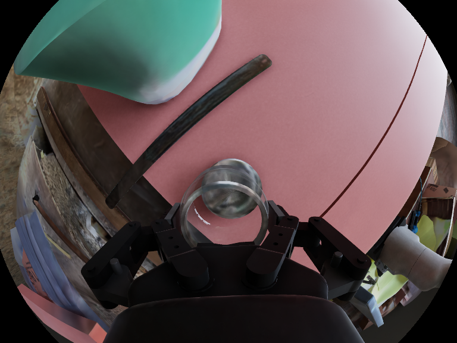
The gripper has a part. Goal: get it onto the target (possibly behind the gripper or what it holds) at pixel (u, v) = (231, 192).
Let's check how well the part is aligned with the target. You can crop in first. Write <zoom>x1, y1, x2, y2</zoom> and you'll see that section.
<zoom>170, 140, 280, 250</zoom>
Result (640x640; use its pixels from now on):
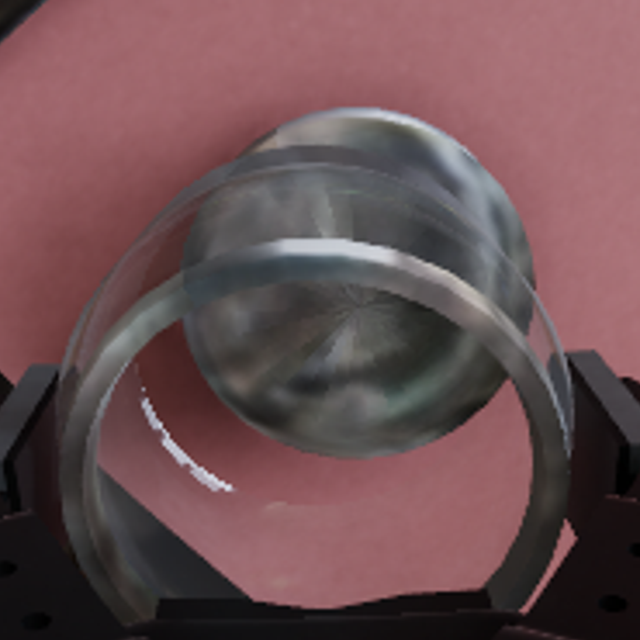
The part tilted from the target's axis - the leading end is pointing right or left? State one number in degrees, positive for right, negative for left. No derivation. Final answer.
-1
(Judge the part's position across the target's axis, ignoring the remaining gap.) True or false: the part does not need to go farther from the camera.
True
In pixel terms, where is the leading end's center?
[314, 345]
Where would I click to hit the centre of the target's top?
[357, 304]
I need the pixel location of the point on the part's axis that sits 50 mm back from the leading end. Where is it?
[314, 461]
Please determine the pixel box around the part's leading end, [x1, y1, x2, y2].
[126, 155, 504, 512]
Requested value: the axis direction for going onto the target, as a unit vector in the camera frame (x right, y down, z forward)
[-0.01, -0.17, 0.98]
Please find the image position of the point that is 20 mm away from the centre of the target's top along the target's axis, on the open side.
[360, 339]
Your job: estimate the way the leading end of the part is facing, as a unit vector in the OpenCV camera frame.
[-0.02, -0.16, 0.99]
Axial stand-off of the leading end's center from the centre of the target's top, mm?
4 mm
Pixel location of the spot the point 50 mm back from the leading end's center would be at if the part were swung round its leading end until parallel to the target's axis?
[308, 465]
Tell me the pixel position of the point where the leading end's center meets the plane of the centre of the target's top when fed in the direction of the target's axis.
[315, 338]
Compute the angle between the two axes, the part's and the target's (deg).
1°
